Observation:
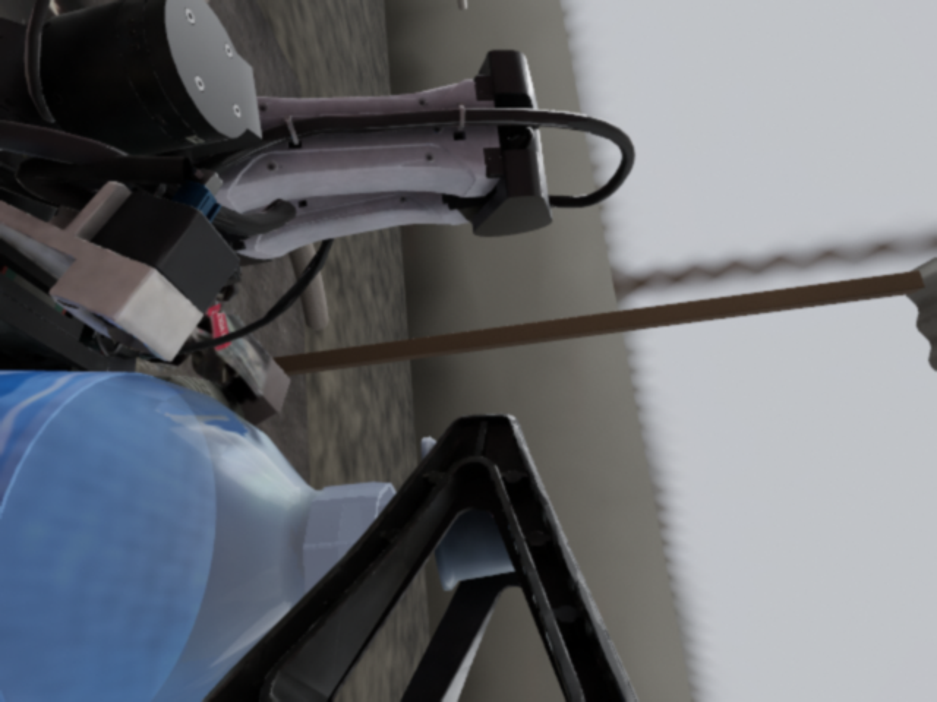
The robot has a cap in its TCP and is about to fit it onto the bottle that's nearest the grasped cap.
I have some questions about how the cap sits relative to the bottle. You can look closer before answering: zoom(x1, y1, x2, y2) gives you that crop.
zoom(200, 362, 540, 702)
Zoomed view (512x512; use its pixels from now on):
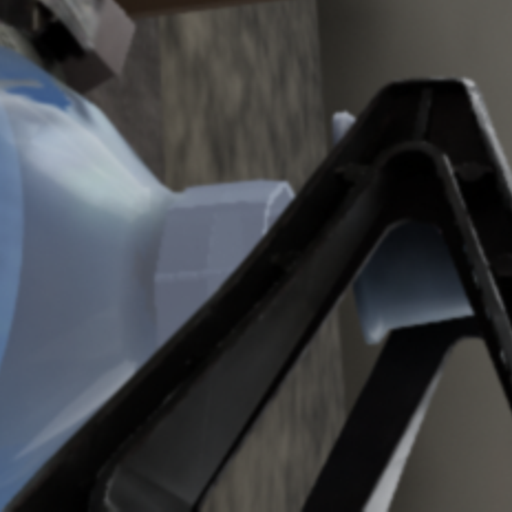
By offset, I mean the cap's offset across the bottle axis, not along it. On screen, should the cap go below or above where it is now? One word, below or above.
below
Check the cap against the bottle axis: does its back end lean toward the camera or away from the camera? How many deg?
Away, 6 degrees
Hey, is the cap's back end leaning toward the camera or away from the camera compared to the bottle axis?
Away
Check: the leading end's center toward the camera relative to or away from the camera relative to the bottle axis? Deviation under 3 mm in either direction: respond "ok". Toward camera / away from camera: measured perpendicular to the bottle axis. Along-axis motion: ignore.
Toward
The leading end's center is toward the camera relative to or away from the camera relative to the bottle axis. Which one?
Toward
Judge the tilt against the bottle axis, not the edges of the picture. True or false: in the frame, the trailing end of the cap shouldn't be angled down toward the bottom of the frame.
False
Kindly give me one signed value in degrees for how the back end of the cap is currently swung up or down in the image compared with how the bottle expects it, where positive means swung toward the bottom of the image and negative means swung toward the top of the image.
-4°
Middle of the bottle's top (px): (289, 269)
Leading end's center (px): (351, 225)
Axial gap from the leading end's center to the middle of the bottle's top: 12 mm
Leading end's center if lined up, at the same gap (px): (363, 261)
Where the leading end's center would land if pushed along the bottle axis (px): (274, 233)
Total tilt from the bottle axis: 7 degrees
